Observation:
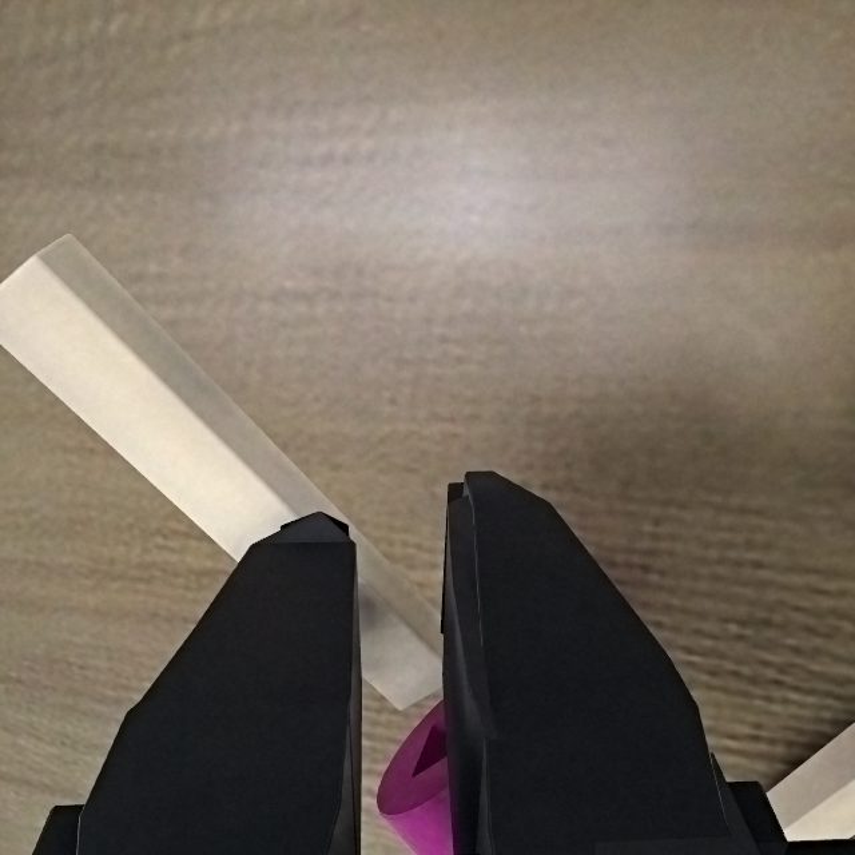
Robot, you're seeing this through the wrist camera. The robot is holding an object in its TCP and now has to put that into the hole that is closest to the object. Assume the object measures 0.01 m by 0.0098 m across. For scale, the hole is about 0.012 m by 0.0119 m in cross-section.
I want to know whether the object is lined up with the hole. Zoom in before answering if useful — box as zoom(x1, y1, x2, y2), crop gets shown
zoom(280, 525, 610, 855)
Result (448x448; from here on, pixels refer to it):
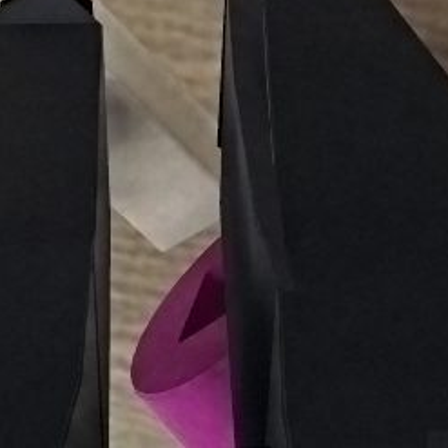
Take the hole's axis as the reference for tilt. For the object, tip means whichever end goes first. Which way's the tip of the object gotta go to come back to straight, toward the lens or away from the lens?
Toward
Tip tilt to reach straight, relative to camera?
21° toward the camera.
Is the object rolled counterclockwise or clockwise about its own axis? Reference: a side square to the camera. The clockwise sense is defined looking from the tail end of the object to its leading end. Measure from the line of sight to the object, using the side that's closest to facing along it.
Clockwise
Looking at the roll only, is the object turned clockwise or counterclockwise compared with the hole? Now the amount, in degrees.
Counterclockwise, 6°
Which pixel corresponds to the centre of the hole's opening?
(234, 278)
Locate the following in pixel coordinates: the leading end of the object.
(200, 195)
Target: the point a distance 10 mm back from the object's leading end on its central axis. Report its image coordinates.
(138, 135)
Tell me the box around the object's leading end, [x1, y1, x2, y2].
[160, 137, 244, 256]
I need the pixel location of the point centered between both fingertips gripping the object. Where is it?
(162, 78)
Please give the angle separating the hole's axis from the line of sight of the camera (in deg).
72°
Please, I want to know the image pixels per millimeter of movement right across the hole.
10.3
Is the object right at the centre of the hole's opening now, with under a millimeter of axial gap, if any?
No
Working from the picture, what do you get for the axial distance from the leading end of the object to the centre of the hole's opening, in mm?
8 mm
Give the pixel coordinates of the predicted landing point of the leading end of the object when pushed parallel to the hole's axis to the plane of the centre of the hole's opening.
(254, 256)
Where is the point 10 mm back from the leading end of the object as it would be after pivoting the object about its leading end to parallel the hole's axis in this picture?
(134, 120)
